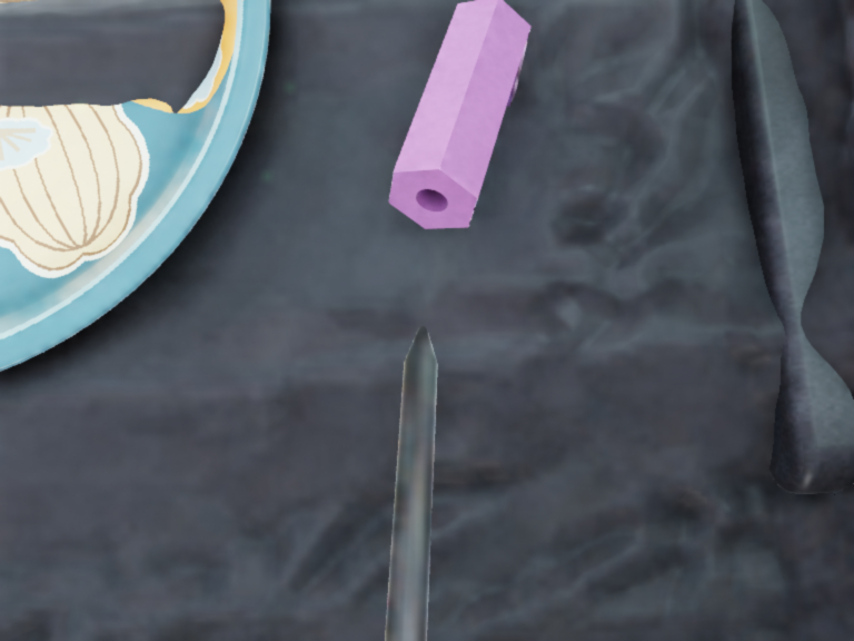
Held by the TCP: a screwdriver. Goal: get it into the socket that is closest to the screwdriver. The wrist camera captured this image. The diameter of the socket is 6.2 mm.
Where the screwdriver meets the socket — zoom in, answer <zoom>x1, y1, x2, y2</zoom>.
<zoom>210, 80, 610, 480</zoom>
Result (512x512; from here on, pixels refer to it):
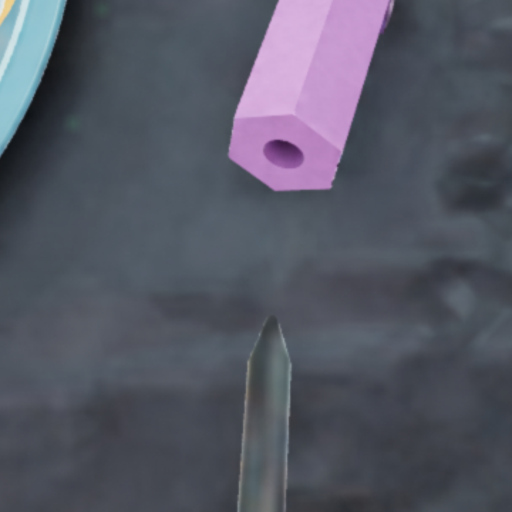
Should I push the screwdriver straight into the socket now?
No. Swing the screwdriver's tail end 11° left and 9° away from the camera, pivoting on its leading end. Shift the screwdriver 5.5 mm left and 4.3 mm away from the camera. Then push it straight in.
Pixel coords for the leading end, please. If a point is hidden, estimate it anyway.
[271, 318]
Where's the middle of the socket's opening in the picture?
[283, 154]
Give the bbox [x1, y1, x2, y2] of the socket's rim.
[262, 139, 304, 168]
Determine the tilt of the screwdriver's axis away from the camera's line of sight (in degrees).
53°
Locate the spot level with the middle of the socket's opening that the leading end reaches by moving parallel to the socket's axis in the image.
[325, 148]
